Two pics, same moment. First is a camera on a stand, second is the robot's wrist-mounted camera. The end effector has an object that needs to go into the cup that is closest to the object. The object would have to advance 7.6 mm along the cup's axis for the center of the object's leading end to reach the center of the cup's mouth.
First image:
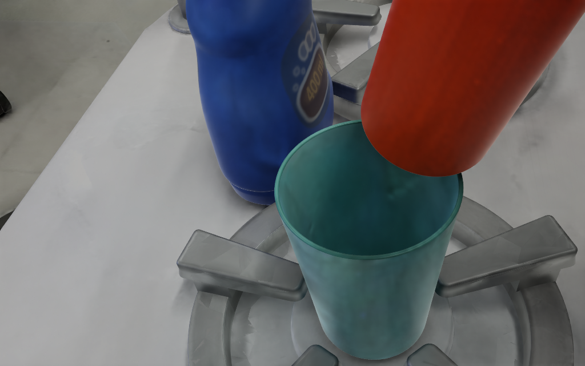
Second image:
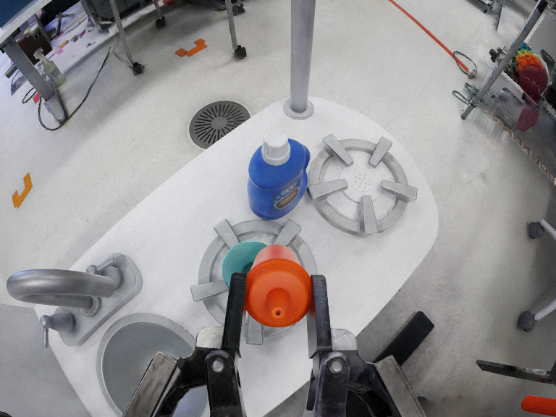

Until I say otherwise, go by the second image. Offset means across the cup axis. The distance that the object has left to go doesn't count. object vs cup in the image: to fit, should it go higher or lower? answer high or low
low

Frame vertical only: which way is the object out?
Toward the top

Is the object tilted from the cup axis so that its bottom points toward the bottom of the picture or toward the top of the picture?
up

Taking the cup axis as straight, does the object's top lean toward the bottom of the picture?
yes

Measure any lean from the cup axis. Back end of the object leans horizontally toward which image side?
Right

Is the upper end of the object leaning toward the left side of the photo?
No

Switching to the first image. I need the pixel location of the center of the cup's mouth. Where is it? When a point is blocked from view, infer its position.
(366, 181)

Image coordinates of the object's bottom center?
(425, 120)

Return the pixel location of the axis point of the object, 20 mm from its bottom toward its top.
(449, 71)

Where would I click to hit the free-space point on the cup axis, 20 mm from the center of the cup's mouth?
(363, 124)

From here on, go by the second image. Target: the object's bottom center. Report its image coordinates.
(276, 265)

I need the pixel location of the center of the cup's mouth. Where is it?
(250, 268)

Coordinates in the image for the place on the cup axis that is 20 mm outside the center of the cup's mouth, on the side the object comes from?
(247, 265)

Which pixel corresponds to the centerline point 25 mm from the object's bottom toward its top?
(276, 271)

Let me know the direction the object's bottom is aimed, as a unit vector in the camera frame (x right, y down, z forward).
[-0.02, 0.05, 1.00]

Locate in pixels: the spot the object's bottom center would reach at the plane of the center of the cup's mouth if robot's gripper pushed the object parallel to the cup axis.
(276, 267)

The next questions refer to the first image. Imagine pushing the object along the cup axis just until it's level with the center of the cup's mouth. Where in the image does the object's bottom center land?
(424, 141)
